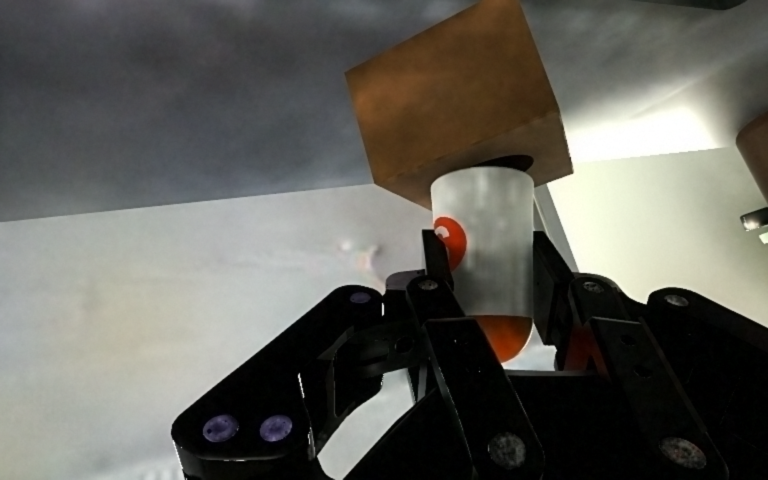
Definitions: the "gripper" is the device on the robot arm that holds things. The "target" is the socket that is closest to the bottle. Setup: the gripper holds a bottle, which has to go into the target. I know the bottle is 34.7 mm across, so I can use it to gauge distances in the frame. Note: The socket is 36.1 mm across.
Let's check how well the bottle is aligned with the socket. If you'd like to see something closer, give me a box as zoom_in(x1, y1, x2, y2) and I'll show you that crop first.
zoom_in(370, 100, 630, 360)
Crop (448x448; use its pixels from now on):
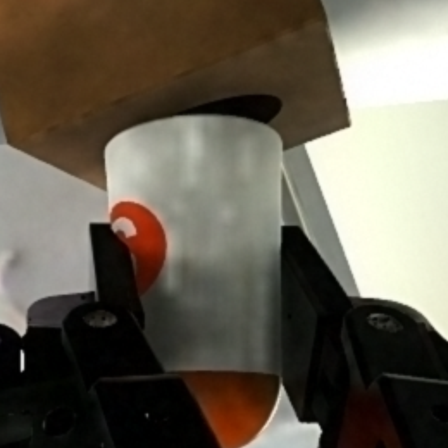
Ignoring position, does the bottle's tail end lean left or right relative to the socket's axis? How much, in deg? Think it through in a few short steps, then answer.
Leading end at (191, 147)
50 mm back along its center line: (200, 399)
If it were straight, that would be at (270, 391)
The difference has a component of 67.6 px left
At about 5.45 px/mm, that's 67.6 / 5.45 = 12.4 mm
Its tail end leans asin(12.4 / 50) = 14° that way, so its leading end points right
Answer: 14° left
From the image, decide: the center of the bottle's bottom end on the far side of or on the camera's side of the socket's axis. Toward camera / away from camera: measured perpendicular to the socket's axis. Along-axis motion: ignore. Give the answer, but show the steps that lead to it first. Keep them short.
Leading end at (191, 147), socket at (197, 133)
Gap along the axis ≈ 4.9 mm
Pushed straight in, it lands at (184, 124)
Its miss has a component of 12.6 px towards the camera
Scale that way ≈ 1.37 px/mm
Offset = 12.6 / 1.37 = 9.2 mm
Answer: Camera's side
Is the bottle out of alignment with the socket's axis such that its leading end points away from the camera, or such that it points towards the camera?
Away
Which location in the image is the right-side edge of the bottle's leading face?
(281, 138)
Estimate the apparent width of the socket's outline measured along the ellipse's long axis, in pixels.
176
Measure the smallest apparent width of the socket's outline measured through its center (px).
47
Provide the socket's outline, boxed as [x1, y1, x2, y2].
[115, 94, 282, 166]
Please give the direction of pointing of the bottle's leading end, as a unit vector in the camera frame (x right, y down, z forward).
[0.01, -0.97, 0.25]
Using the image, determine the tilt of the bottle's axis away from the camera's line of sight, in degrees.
69
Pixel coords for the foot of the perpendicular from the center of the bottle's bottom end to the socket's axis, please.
(204, 154)
